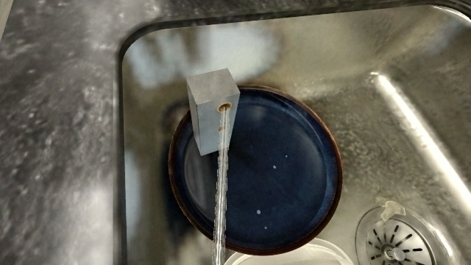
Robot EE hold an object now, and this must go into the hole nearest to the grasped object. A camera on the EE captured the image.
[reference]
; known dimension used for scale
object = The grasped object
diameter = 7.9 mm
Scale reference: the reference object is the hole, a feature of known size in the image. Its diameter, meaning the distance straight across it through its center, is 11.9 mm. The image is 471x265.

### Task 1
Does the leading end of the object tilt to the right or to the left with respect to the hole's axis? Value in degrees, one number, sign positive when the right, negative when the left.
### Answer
23
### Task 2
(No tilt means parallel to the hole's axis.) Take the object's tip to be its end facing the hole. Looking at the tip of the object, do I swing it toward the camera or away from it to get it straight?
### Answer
Toward
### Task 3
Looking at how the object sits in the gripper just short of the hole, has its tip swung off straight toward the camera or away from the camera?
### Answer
Its tip has swung 6° away from the camera.
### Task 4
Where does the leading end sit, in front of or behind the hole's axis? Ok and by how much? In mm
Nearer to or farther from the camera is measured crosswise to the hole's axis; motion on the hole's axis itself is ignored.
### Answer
In front, 0.4 mm
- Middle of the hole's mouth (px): (224, 107)
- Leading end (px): (225, 108)
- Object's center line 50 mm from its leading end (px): (222, 163)
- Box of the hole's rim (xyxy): [218, 103, 230, 111]
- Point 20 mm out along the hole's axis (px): (233, 126)
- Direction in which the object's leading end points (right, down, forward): [0.02, -0.90, 0.44]
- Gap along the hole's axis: 1.9 mm
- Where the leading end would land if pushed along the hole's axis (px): (224, 107)
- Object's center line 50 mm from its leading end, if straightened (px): (248, 159)
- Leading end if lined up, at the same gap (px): (225, 109)
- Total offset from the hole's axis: 0.4 mm
